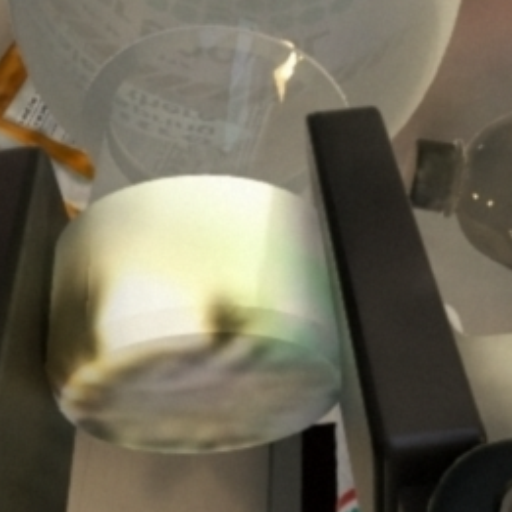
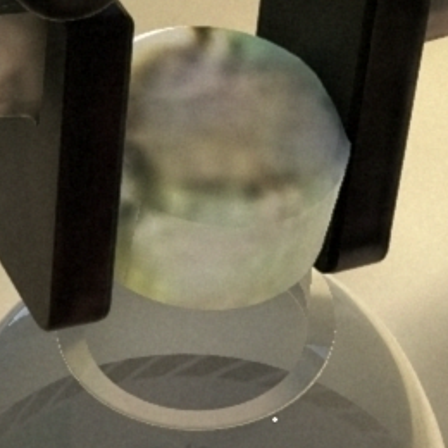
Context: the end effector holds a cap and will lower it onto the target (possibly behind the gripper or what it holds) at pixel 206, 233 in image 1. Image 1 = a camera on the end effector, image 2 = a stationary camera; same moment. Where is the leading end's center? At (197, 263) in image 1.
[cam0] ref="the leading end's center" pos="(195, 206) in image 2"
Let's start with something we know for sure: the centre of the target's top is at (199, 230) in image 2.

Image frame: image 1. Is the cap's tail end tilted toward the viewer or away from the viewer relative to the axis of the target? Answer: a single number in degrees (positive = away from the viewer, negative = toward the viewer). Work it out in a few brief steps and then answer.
If it were straight, the cap would be seen about 53° from end-on
It's seen about 57° from end-on
Its tail end leans 57 - 53 = 4° away from the viewer, so its leading end points toward the viewer
Final answer: 4

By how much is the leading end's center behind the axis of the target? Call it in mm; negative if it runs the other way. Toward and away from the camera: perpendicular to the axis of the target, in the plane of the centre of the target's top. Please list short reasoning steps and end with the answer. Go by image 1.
Image 1: leading end at (197, 263), target at (206, 233)
Image 2: leading end at (195, 206), target at (199, 230)
Let g be the gap along the axis, d the offset away from image 1's camera, and s the offset to the right in image 1
s ≈ -0.5 mm
In image 1 it looks 3.0 mm out along the axis: 0.77 g + 0.64 d = 3.0
In image 2 it looks 2.4 mm out along the axis: 0.69 g - 0.7 d + 0.17 s = 2.4
Solving: g = 3.8 mm, d = 0.2 mm
Final answer: 0.2

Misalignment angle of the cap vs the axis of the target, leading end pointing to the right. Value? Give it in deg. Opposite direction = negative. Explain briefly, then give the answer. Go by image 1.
Leading end at (197, 263)
10 mm back along its center line: (201, 357)
If it were straight, that would be at (187, 353)
The difference has a component of 14.4 px to the right
At about 11.3 px/mm, that's 14.4 / 11.3 = 1.3 mm
Its tail end leans asin(1.3 / 10) = 7° that way, so its leading end points to the left
Final answer: -7
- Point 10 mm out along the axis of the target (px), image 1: (197, 317)
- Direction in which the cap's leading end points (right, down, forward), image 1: [-0.08, -0.77, 0.63]
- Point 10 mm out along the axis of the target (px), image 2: (201, 161)
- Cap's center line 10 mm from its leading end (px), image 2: (211, 140)
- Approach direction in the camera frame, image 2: [-0.04, 0.72, 0.69]
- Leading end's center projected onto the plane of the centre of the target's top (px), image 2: (194, 232)
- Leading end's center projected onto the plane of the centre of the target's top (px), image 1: (201, 233)
